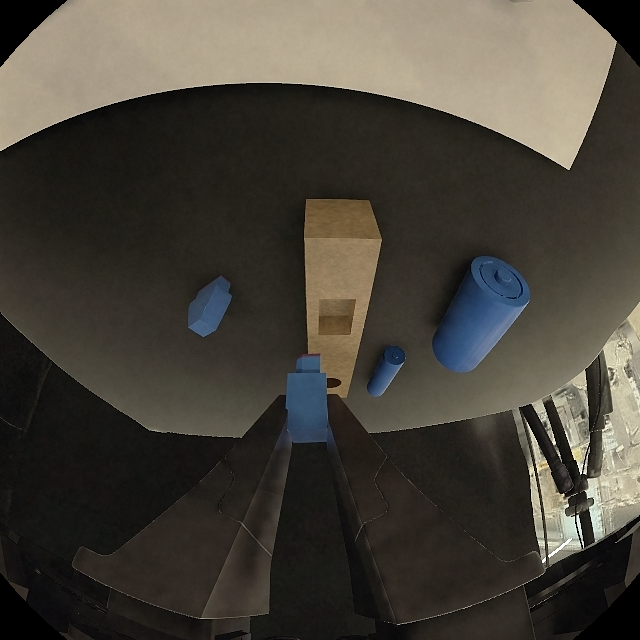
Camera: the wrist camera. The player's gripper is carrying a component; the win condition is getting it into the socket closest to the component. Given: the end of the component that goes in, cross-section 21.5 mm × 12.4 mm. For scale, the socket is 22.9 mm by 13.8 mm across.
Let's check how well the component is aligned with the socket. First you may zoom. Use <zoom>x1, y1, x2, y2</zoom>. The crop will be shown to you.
<zoom>220, 270, 410, 460</zoom>
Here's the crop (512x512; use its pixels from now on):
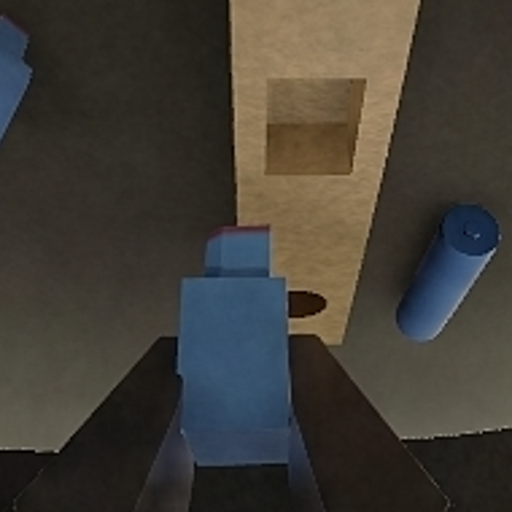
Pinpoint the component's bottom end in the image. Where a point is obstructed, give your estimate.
(241, 254)
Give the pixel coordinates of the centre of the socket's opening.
(312, 130)
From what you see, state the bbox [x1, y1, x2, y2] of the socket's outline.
[264, 78, 367, 176]
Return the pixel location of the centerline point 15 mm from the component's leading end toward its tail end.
(240, 359)
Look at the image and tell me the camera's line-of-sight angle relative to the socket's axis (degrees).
51
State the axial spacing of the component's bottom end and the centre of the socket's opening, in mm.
19
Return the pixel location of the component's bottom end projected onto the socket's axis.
(319, 243)
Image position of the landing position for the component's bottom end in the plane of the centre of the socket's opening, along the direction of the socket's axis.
(242, 143)
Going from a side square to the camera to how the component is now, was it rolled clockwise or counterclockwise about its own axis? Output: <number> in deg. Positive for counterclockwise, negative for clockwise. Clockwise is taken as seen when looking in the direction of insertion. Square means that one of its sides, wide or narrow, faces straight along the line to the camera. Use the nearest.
4
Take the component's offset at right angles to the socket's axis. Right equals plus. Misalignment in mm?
-10 mm
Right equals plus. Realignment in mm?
10 mm
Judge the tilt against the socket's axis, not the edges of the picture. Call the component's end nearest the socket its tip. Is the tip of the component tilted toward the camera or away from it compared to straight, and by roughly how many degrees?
Toward the camera, 3°
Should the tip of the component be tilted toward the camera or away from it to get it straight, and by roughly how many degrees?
Away from the camera, 3°
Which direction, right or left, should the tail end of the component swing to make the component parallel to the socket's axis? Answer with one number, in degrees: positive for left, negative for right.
-1
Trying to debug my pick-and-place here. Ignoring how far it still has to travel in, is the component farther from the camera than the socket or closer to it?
Farther
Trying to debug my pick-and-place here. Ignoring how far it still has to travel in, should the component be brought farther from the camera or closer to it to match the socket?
Closer
